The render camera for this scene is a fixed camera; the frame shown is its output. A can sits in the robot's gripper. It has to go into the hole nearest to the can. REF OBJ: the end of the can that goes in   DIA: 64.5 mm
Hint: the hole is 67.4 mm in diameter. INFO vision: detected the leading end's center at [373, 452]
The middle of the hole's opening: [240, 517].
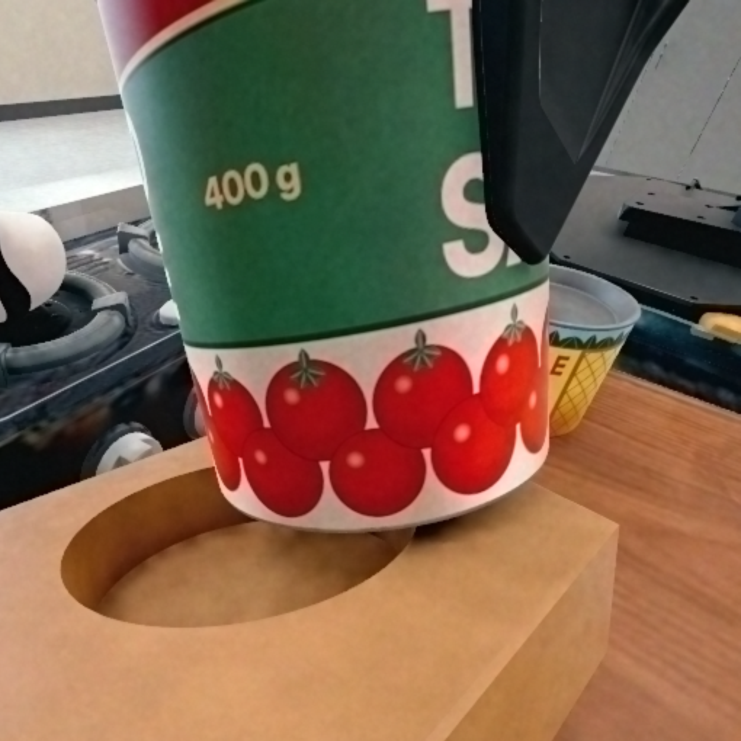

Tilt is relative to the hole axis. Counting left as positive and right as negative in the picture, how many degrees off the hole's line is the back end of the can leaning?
3°
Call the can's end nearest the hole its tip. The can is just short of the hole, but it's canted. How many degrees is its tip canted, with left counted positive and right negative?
-3°
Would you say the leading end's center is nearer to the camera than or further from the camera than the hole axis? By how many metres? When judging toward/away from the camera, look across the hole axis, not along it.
further, 0.0102 m
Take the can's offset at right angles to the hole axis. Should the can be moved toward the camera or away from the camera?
toward the camera
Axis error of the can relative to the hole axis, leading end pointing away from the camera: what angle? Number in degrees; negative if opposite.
2
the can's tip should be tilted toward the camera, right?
yes
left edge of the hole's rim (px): [73, 536]
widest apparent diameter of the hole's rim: 362 px
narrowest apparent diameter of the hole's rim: 158 px
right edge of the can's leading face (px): [532, 425]
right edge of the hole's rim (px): [413, 497]
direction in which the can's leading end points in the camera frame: [0.19, 0.91, 0.37]
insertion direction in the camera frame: [0.13, 0.93, 0.34]
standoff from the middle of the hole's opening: 0.0065 m
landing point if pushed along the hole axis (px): [375, 481]
